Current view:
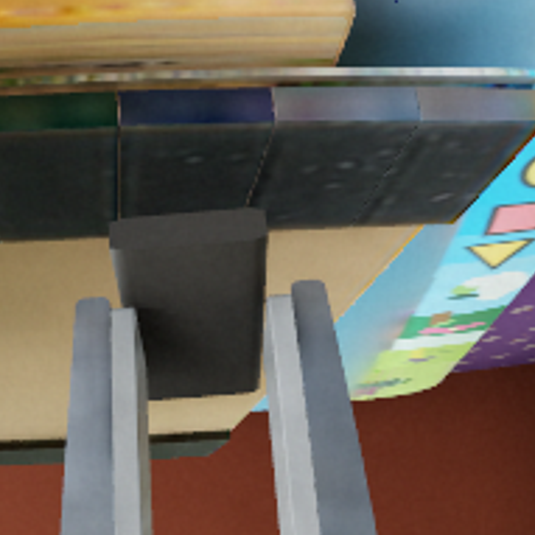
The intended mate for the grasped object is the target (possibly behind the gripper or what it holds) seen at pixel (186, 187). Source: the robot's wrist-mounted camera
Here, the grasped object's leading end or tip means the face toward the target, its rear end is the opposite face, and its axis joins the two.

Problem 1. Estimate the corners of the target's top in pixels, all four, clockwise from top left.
[117, 124], [278, 118], [236, 233], [116, 239]
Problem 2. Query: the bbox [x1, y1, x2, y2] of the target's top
[116, 118, 278, 239]
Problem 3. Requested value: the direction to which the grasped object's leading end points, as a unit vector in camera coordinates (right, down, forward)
[-0.02, -0.83, 0.56]
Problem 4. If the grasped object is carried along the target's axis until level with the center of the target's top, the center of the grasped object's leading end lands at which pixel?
[183, 187]
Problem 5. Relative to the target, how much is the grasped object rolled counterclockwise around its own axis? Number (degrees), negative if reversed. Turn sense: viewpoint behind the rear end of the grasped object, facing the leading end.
6
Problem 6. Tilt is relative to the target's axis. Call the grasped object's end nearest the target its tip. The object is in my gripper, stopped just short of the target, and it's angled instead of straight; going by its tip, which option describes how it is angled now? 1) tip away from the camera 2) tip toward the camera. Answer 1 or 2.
1
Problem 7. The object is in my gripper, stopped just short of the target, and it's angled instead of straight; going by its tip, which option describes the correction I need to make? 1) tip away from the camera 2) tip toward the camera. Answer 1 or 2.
2
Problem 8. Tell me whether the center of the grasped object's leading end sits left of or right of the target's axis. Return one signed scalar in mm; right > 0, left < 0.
-0.3
